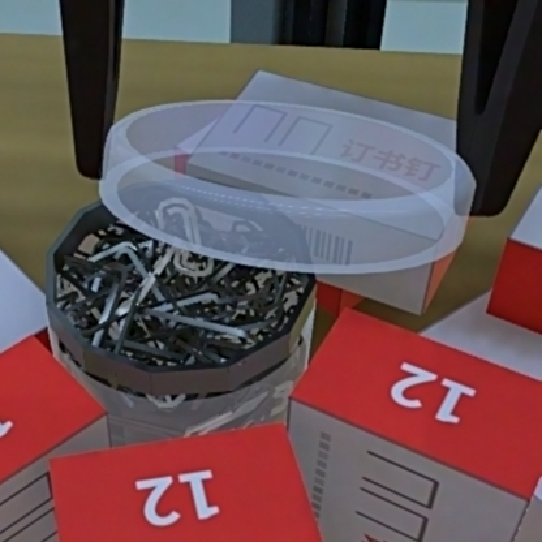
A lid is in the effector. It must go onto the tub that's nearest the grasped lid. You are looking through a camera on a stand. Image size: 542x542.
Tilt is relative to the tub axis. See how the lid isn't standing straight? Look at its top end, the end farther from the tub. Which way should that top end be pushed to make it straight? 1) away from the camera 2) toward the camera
2
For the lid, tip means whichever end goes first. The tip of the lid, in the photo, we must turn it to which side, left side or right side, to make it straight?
right
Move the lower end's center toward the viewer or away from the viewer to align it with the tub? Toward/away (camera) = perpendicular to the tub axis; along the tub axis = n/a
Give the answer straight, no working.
Away
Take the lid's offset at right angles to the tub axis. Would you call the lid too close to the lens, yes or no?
Yes
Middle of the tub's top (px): (176, 266)
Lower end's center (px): (276, 200)
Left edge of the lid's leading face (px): (99, 182)
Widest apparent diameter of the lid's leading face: 368 px
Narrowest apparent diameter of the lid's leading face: 118 px
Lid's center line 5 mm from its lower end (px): (281, 170)
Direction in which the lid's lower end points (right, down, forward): [-0.05, 0.91, 0.42]
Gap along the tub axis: 24.1 mm
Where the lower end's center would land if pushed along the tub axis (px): (270, 303)
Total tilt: 24 deg
